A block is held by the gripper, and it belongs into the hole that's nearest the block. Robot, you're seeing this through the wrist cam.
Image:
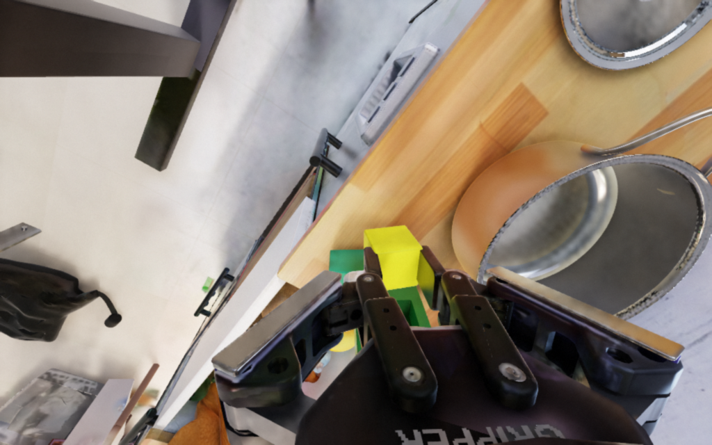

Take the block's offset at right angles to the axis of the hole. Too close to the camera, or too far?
Too close.

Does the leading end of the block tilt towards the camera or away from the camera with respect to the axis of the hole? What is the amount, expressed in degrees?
0 degrees

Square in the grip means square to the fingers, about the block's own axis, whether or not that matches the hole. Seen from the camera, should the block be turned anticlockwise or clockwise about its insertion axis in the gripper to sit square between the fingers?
Clockwise

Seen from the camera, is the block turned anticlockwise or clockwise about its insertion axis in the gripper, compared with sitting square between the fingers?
Anticlockwise

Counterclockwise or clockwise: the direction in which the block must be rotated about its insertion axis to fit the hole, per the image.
clockwise

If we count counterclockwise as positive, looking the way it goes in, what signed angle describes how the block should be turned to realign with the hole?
-9°
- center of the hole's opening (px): (395, 314)
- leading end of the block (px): (389, 274)
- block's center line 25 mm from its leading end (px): (391, 243)
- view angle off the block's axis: 51 degrees
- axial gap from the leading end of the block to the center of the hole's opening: 42.3 mm
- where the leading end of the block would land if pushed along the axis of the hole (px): (385, 319)
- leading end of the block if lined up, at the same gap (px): (401, 270)
